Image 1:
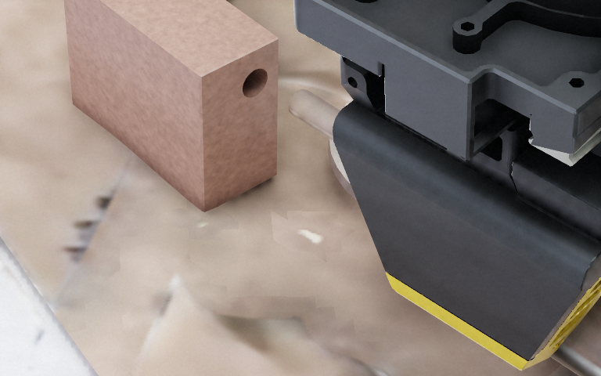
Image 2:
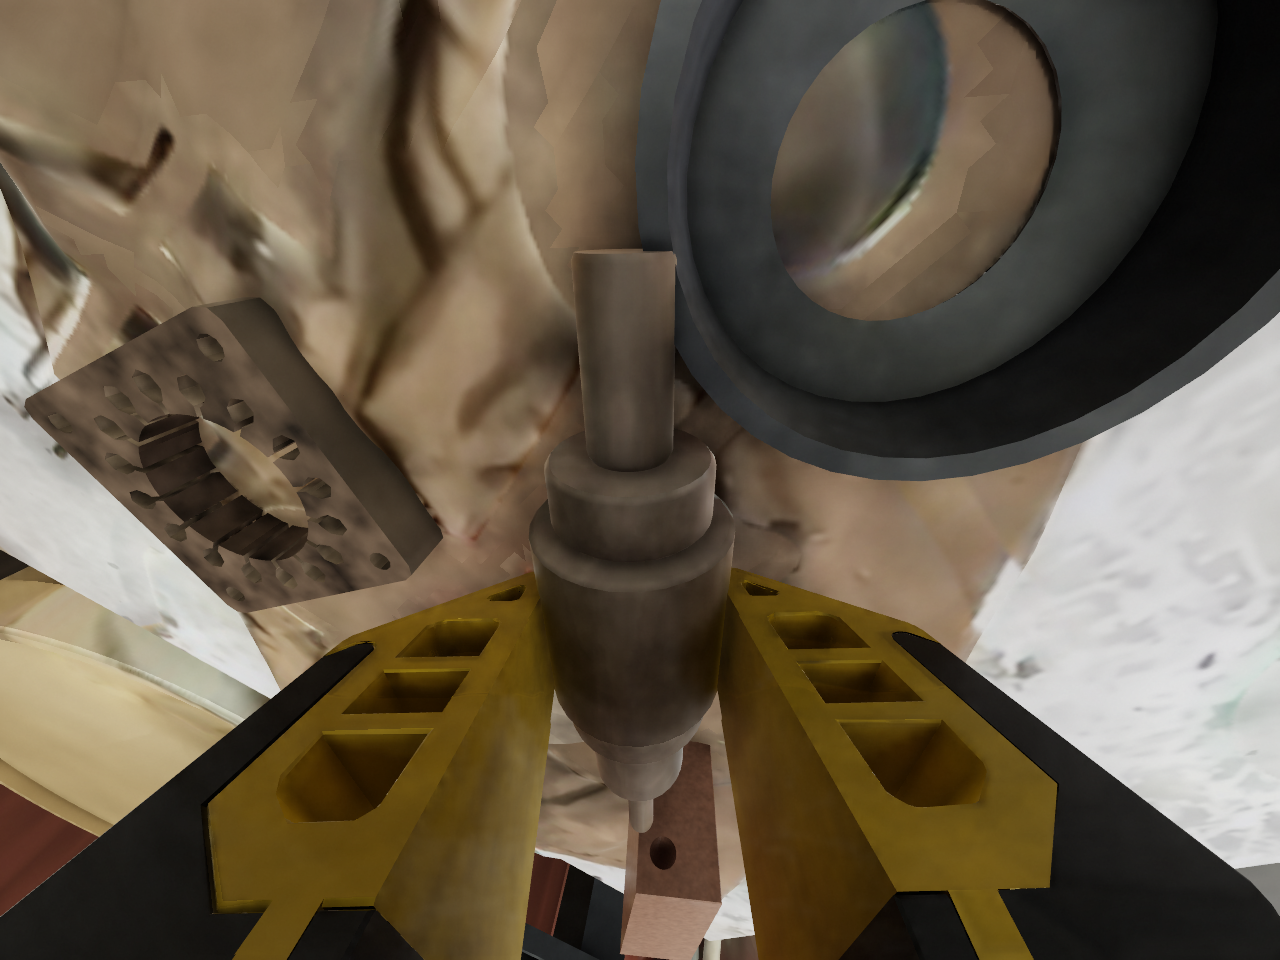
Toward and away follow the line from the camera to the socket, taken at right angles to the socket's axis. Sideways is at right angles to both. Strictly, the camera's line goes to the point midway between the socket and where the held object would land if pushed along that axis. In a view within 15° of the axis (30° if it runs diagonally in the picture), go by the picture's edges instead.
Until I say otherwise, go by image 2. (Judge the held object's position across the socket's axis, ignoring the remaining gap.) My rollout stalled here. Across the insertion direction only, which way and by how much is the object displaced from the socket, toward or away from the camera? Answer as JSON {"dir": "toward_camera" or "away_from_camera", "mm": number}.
{"dir": "away_from_camera", "mm": 2.6}
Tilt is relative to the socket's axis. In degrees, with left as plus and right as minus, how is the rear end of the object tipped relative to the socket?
+7°
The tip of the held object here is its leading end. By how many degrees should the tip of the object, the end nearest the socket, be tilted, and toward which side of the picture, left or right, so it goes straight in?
7° to the left
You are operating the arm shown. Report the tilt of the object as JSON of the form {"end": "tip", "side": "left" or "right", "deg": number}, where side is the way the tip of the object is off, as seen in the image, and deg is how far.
{"end": "tip", "side": "right", "deg": 7}
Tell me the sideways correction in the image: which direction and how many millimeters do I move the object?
Right, 8.2 mm
